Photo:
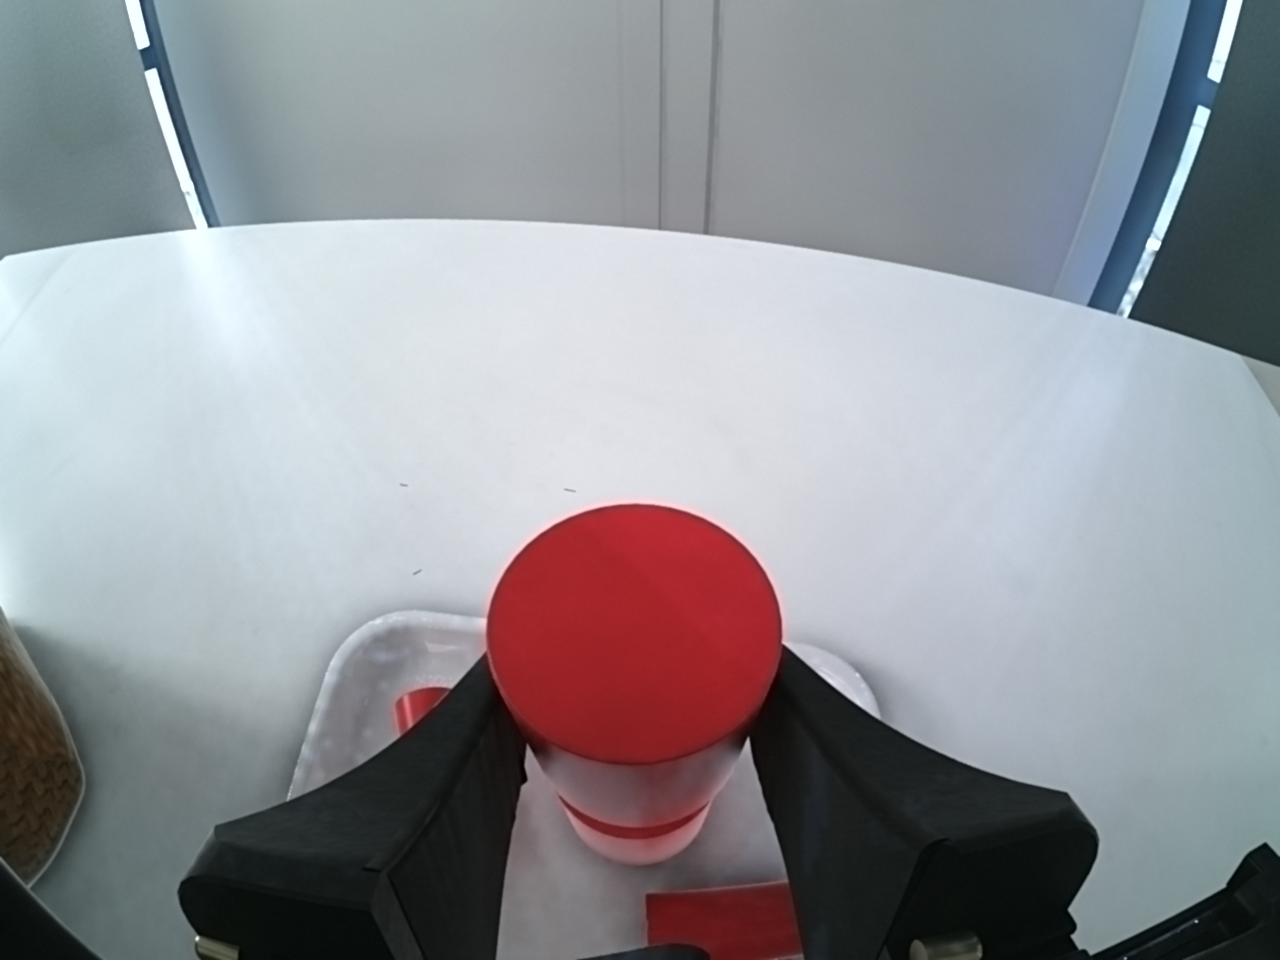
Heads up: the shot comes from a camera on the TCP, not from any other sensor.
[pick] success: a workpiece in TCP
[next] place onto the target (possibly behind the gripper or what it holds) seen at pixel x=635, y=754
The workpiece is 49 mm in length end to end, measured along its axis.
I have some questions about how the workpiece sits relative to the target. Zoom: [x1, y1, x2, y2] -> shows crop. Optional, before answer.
[480, 510, 910, 940]
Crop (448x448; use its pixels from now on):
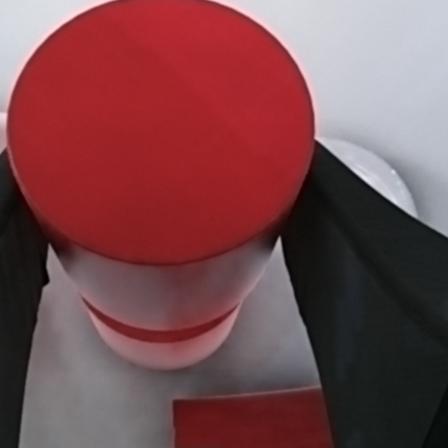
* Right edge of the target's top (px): x=254, y=249
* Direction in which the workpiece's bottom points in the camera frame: [0.01, 0.65, 0.76]
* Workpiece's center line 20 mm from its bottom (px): x=162, y=189
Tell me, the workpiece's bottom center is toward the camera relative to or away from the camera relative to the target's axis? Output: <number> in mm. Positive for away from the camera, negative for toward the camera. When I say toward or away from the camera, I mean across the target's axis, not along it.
-2.6
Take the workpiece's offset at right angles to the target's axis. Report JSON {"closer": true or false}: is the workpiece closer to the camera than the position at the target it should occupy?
{"closer": true}
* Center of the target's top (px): x=162, y=254
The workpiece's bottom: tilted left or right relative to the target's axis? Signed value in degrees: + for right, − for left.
+0.2
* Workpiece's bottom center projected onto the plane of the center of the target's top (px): x=165, y=264
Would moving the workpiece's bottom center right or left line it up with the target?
Left
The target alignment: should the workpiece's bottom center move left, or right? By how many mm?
Left, 0.8 mm
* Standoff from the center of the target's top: 28.3 mm
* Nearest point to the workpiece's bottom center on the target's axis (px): x=160, y=213
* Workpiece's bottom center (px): x=164, y=225
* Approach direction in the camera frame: [0.01, 0.66, 0.75]
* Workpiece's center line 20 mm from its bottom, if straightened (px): x=163, y=188
